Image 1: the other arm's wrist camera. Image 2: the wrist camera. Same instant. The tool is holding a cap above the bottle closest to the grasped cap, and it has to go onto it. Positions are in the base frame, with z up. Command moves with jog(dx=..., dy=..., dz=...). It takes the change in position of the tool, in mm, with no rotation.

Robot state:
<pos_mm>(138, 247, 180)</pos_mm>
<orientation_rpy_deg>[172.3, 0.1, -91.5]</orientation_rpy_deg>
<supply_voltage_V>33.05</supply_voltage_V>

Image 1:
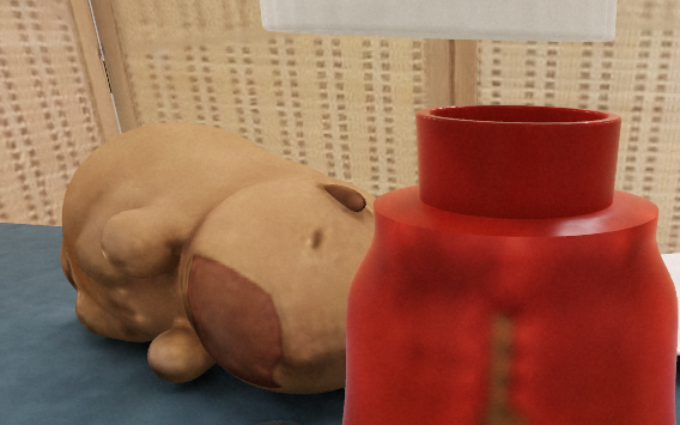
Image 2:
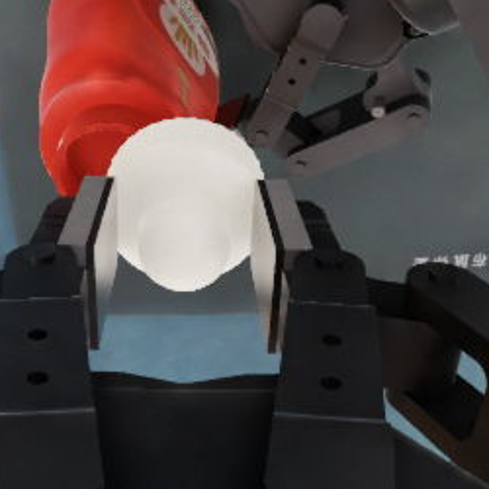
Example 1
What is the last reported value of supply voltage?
33.05 V
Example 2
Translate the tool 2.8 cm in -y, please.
jog(dx=0, dy=-28, dz=0)
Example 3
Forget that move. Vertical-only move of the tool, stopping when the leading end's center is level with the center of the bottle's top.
jog(dx=0, dy=0, dz=-9)
